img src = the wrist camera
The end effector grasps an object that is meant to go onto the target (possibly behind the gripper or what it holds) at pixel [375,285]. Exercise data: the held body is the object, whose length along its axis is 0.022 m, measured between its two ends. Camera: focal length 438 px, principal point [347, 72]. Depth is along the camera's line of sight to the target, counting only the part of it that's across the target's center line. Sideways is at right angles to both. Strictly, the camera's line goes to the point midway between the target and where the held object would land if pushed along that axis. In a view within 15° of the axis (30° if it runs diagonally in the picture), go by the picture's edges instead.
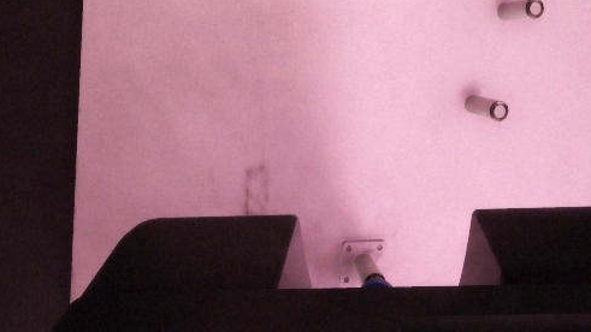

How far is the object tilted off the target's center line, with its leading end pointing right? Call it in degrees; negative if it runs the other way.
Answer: 10
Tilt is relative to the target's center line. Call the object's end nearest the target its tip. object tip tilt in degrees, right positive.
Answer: 10
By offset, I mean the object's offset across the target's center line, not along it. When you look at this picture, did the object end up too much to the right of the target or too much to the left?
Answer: left
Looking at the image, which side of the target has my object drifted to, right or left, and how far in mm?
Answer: Left, 2 mm
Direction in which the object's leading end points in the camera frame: [0.04, 0.07, 1.00]
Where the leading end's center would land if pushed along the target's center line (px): [375, 295]
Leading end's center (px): [376, 299]
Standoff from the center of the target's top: 2 mm
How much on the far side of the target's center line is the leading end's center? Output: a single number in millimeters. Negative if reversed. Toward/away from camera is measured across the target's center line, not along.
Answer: 3
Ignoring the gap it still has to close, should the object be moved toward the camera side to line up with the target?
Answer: Yes
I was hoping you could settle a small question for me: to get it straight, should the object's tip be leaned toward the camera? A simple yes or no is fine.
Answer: Yes
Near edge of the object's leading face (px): [367, 279]
